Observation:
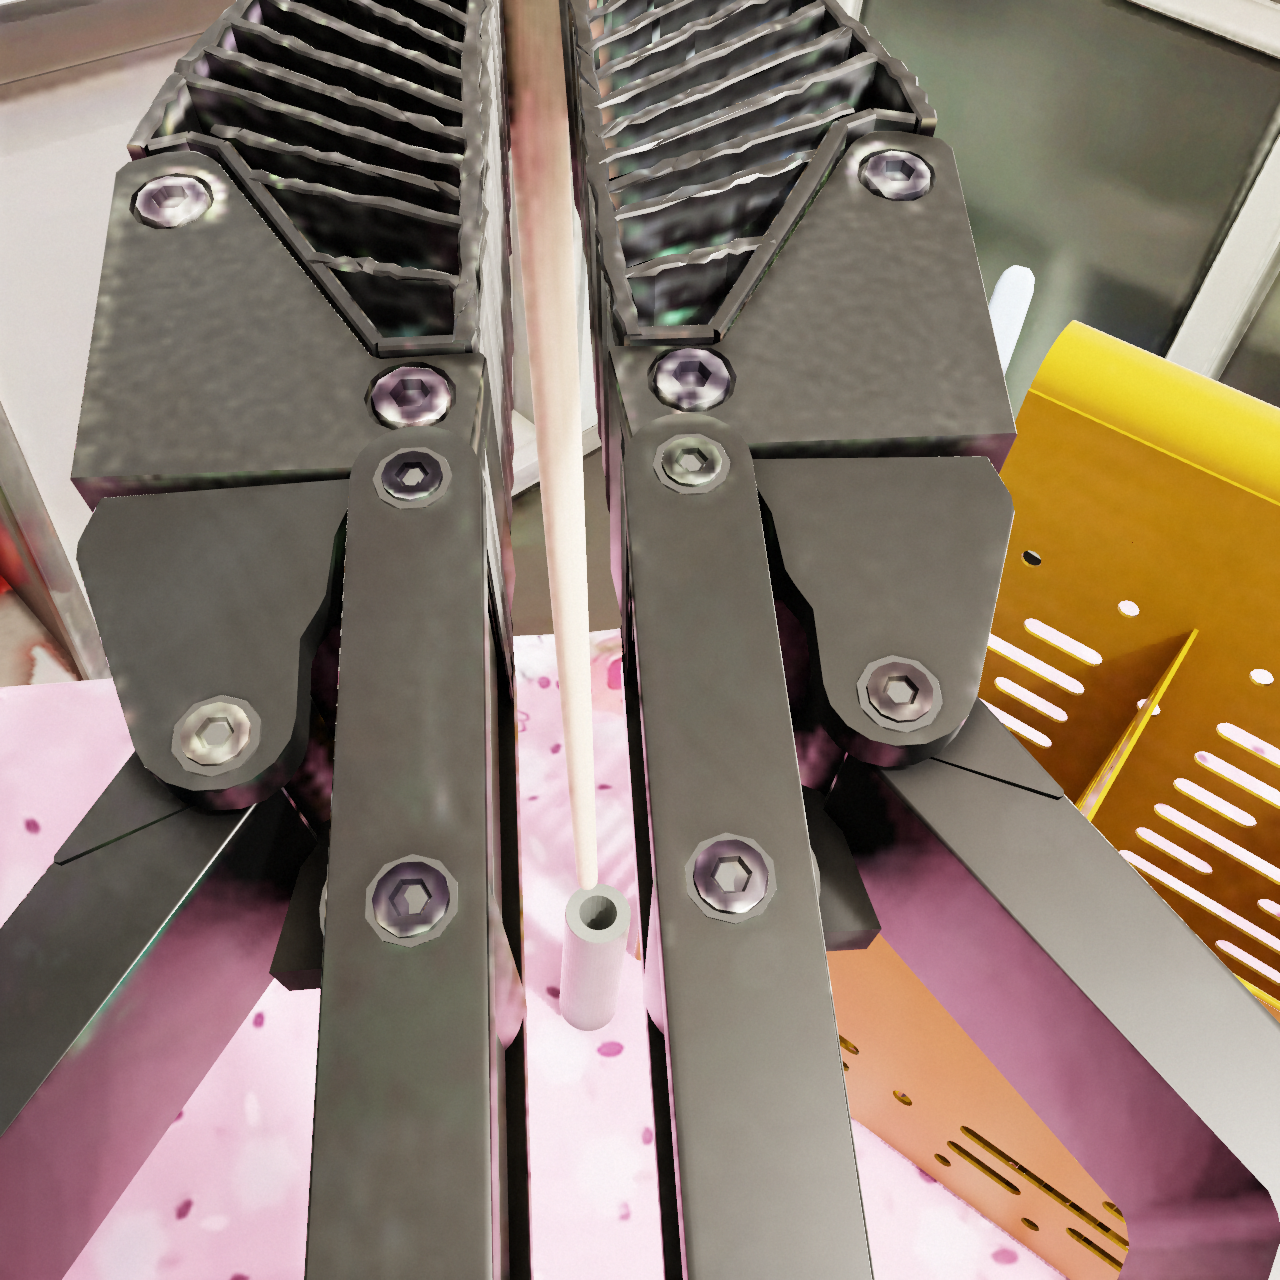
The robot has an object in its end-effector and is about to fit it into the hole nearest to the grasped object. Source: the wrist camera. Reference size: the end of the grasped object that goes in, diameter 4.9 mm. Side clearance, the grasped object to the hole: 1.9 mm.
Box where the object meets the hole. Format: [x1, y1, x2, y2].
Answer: [520, 800, 670, 950]
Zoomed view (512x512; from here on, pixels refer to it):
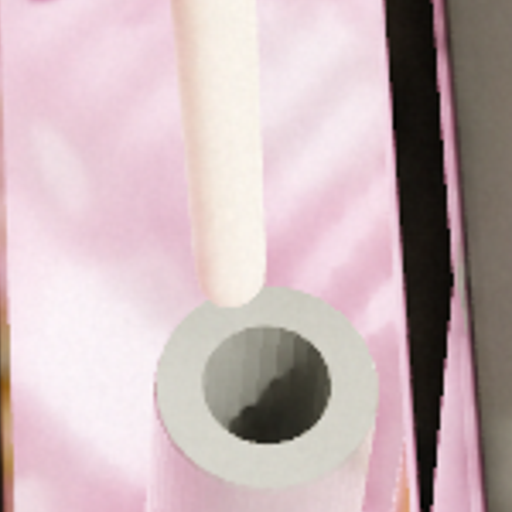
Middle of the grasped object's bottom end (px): (231, 283)
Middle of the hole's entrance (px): (266, 384)
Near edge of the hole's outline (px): (261, 444)
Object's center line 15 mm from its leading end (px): (223, 164)
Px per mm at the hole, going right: 14.9
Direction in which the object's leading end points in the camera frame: [0.00, 0.65, 0.76]
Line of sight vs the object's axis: 29°
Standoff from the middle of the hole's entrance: 0.010 m
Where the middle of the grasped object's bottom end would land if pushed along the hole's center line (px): (224, 354)
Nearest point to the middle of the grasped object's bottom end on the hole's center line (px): (274, 313)
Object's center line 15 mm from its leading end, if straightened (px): (241, 166)

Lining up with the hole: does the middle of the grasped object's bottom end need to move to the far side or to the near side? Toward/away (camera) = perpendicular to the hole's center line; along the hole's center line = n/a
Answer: Near side

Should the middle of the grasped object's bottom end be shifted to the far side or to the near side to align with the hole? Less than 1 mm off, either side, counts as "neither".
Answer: Near side

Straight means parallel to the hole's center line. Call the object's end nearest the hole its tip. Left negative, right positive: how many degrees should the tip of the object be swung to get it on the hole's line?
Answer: -4°

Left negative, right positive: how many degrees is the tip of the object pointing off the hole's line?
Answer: 4°

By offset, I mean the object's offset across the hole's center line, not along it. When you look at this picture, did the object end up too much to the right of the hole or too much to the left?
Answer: left

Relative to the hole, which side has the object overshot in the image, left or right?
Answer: Left
